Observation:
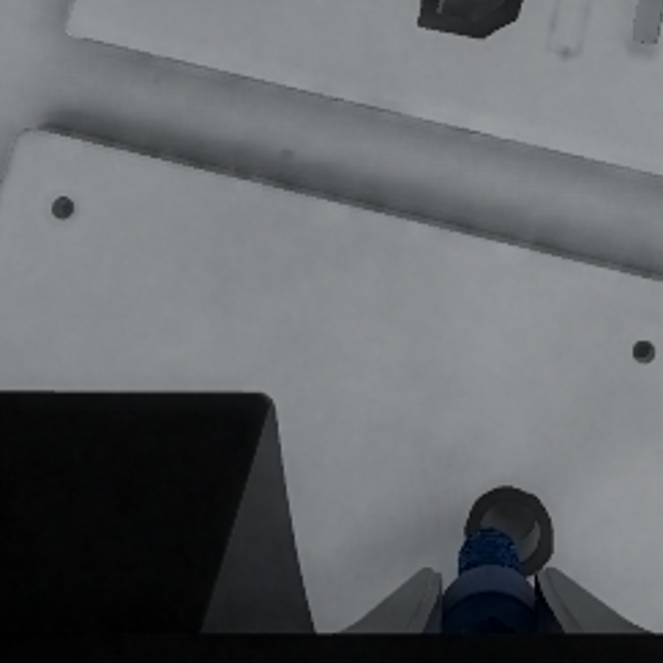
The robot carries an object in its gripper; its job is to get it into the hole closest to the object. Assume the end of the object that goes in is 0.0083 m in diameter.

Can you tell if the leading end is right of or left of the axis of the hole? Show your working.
Leading end at [488, 559], hole at [509, 534]
Gap along the axis ≈ 9.8 mm
Pushed straight in, it lands at [488, 534]
Its miss has a component of 20.6 px left
Scale that way ≈ 6.92 px/mm
Offset = 20.6 / 6.92 = 3.0 mm
Answer: left
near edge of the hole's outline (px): [508, 501]
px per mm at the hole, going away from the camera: 7.5
